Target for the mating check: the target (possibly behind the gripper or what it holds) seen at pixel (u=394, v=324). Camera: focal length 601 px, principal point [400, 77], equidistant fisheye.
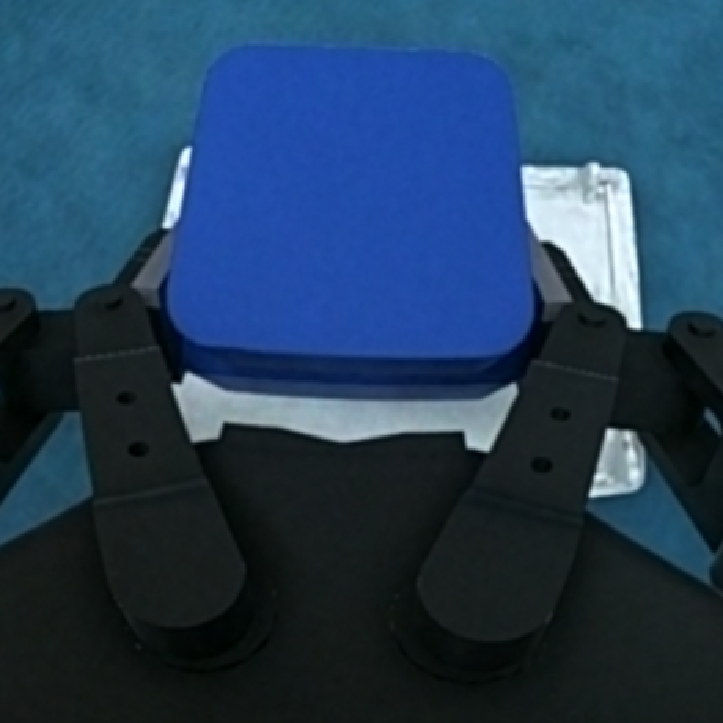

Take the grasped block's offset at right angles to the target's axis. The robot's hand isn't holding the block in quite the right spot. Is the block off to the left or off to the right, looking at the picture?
It's off to the left.
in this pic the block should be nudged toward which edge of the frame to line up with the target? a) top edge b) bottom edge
b
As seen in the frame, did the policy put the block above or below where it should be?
Above
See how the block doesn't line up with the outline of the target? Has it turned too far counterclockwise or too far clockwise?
counterclockwise
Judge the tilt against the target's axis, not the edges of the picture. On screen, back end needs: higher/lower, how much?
Lower, 4°
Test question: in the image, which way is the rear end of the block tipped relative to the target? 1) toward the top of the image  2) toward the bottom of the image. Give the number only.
1
